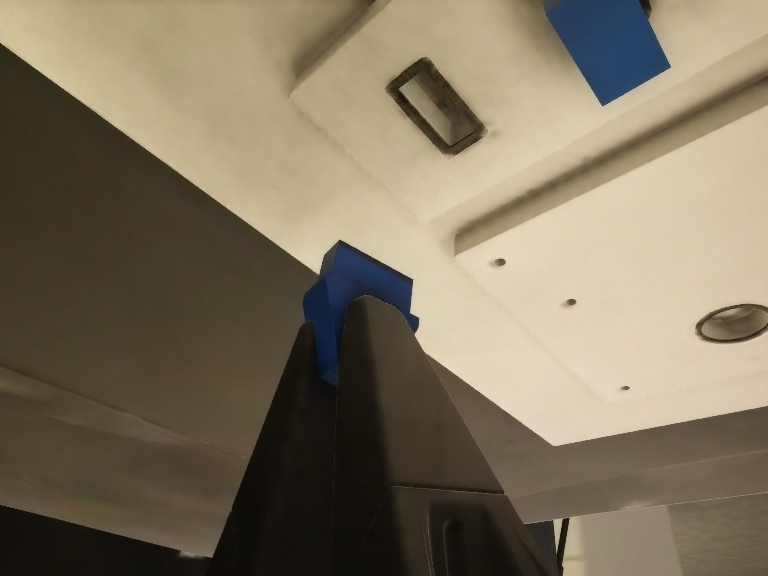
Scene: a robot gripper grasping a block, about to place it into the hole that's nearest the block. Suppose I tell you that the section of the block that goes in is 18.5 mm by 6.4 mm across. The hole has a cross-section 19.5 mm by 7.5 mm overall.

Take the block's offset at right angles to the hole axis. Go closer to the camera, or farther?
Closer.

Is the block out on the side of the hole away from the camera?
Yes

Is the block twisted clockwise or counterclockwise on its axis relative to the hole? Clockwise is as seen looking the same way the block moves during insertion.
Counterclockwise

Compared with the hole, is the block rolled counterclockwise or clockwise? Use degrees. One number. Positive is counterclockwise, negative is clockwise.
12

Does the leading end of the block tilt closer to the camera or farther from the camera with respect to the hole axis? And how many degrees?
1° closer

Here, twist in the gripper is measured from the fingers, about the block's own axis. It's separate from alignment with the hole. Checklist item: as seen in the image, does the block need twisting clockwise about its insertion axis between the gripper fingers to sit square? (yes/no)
Yes

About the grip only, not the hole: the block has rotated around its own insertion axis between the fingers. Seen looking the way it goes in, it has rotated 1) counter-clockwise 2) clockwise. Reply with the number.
1

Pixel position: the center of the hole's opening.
[437, 111]

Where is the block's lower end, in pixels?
[369, 267]

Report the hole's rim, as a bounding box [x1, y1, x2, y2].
[397, 69, 476, 148]

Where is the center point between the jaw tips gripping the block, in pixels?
[351, 316]

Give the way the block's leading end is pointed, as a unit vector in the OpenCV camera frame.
[0.11, -0.79, 0.61]

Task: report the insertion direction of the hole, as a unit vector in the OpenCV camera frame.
[0.11, -0.77, 0.62]

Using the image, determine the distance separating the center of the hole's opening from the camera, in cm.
12.1 cm

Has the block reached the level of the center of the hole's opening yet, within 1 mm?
No

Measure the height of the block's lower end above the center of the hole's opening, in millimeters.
35

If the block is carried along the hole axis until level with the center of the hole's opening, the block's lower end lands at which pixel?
[387, 163]

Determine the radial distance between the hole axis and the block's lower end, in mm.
19
